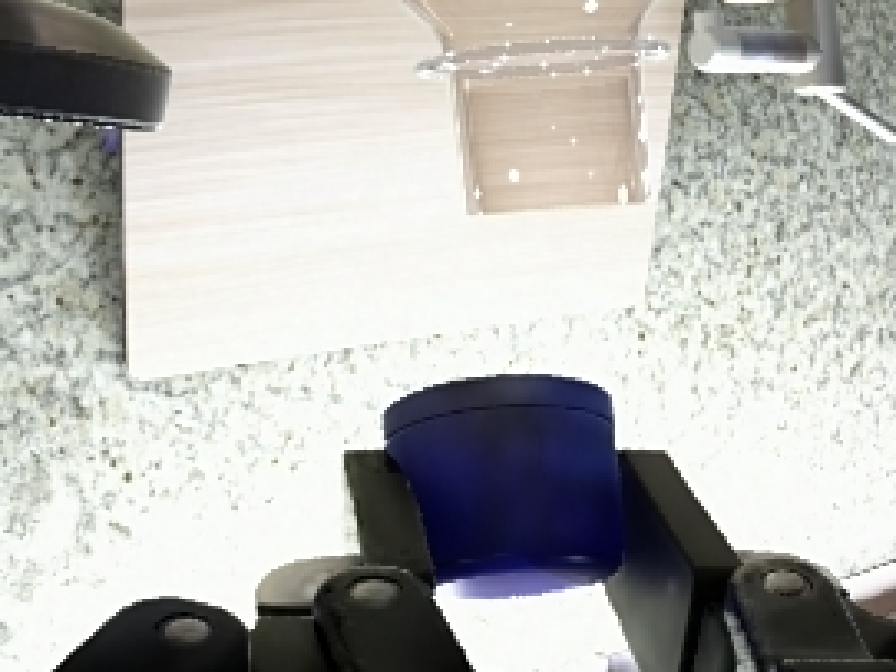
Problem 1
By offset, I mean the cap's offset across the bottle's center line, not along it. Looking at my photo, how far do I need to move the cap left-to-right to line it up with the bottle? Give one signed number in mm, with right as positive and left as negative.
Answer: +10.0 mm
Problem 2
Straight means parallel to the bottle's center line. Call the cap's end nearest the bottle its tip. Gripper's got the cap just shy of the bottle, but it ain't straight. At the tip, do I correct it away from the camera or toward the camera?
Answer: Toward
